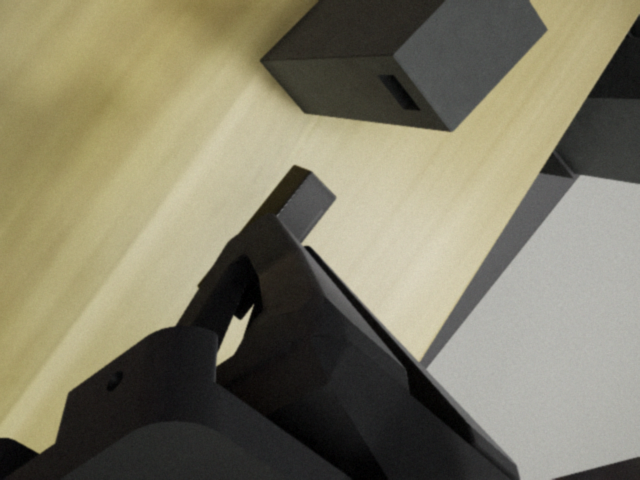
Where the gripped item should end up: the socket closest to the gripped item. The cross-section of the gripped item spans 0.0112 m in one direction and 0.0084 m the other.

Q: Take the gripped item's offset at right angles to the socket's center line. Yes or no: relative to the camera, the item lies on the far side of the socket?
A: Yes
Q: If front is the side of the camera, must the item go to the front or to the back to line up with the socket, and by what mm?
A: To the front, 2.7 mm.
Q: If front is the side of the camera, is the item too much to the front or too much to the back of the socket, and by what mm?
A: Too much to the back, 2.7 mm.
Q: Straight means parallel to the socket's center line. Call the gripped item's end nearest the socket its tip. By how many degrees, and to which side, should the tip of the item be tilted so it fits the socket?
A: 5.2° to the right
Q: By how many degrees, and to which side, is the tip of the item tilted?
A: 5.2° to the left
